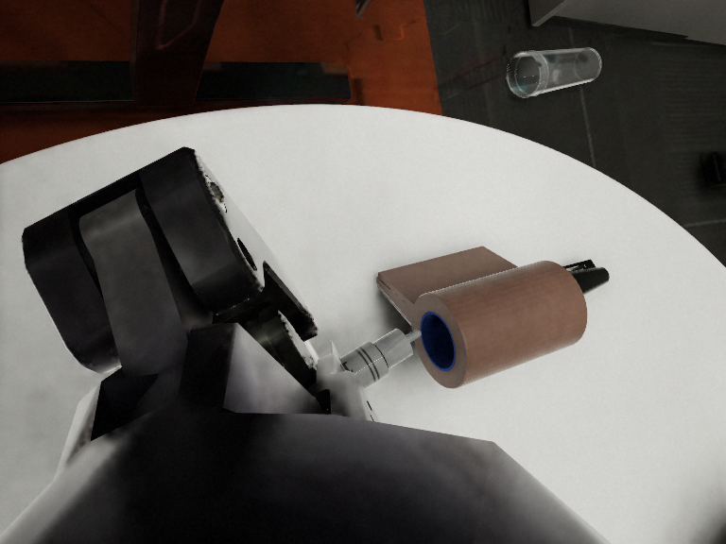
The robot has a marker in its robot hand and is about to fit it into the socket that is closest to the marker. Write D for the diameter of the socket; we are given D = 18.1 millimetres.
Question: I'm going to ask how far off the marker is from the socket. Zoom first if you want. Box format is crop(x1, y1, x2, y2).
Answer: crop(350, 250, 490, 390)
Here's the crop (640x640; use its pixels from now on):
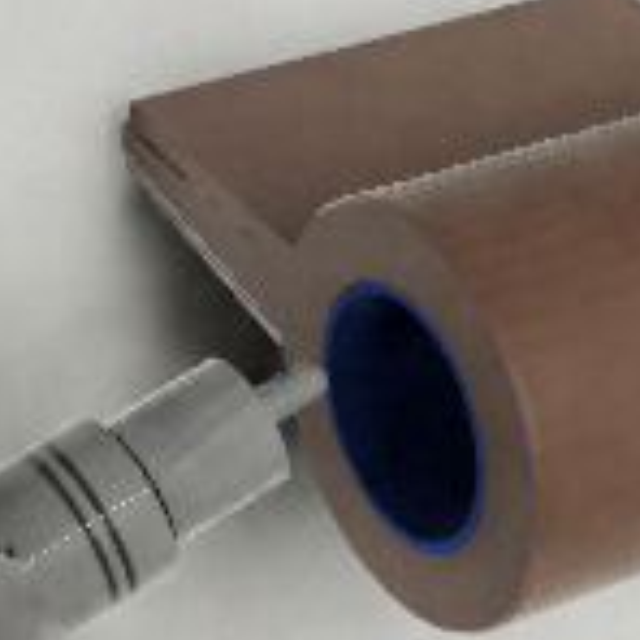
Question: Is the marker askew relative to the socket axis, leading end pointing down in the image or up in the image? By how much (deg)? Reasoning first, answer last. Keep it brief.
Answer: Leading end at [324, 371]
20 mm back along its center line: [87, 518]
If it were straight, that would be at [72, 450]
The difference has a component of 69.4 px down in the image
At about 15.03 px/mm, that's 69.4 / 15.03 = 4.6 mm
Its tail end leans asin(4.6 / 20) = 13° that way, so its leading end points up in the image
Answer: Up, 13 degrees
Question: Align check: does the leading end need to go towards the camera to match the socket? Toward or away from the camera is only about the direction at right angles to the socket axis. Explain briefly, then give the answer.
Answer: Leading end at [324, 371], socket at [399, 417]
Gap along the axis ≈ 3.9 mm
Pushed straight in, it lands at [371, 356]
Its miss has a component of 7.3 px away from the camera
Scale that way ≈ 6.99 px/mm
Offset = 7.3 / 6.99 = 1.0 mm
Answer: Yes
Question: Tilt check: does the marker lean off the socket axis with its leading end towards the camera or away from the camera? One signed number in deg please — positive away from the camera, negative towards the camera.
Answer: -8
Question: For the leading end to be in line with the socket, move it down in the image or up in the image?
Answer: Down
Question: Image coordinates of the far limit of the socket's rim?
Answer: [341, 434]
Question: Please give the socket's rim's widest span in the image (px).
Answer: 262 px
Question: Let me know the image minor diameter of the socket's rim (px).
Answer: 127 px
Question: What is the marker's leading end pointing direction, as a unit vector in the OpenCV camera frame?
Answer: [0.83, -0.47, 0.30]
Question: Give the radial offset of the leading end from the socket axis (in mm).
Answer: 4.8 mm
